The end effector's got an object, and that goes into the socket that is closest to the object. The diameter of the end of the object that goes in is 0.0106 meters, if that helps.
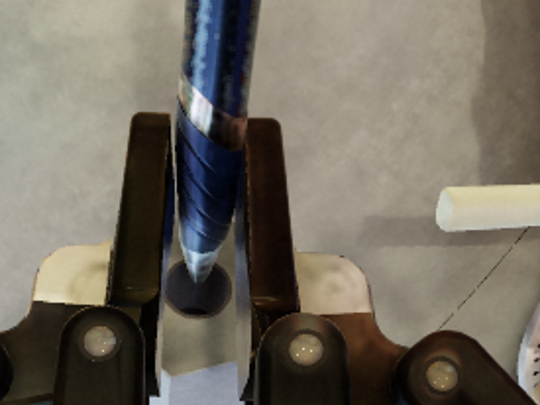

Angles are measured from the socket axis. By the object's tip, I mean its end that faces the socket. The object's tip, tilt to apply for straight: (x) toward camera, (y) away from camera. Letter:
y
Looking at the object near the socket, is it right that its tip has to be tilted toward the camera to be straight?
No
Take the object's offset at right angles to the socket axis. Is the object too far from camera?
Yes
